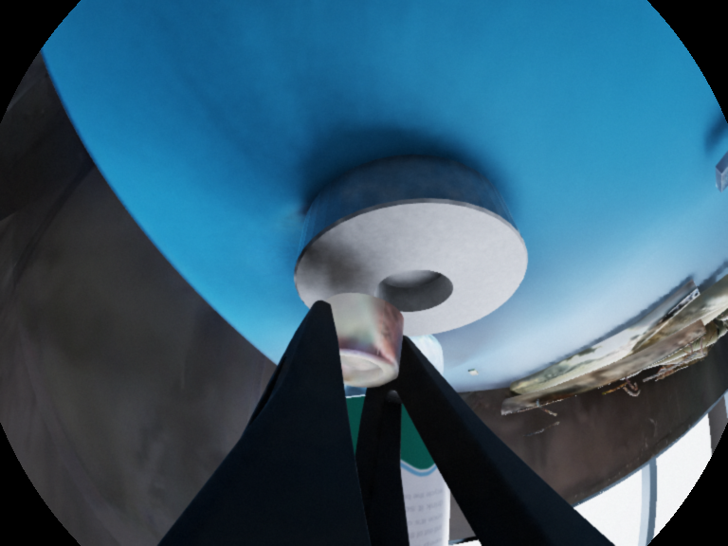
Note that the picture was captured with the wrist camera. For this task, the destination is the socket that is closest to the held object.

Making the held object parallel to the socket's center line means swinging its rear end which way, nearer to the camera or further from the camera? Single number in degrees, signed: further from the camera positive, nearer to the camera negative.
6

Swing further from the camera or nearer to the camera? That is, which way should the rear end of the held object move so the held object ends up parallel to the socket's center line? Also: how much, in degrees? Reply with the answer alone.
6° further

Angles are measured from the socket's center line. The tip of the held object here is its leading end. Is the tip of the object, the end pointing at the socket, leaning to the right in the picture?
Yes

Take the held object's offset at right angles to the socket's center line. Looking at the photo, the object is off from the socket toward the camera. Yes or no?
Yes

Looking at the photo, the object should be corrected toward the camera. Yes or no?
No

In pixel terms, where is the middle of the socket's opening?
(413, 293)

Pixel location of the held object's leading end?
(362, 318)

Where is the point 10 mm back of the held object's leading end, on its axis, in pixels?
(355, 352)

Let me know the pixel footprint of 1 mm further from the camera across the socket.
1.8

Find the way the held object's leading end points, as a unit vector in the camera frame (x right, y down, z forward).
[0.16, -0.75, 0.65]

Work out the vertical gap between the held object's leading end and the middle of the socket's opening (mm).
8.3

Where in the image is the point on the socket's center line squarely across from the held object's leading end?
(416, 319)

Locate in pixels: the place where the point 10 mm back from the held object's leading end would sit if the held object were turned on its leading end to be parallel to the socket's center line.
(361, 354)

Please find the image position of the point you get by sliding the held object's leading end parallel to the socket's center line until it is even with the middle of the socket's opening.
(362, 291)
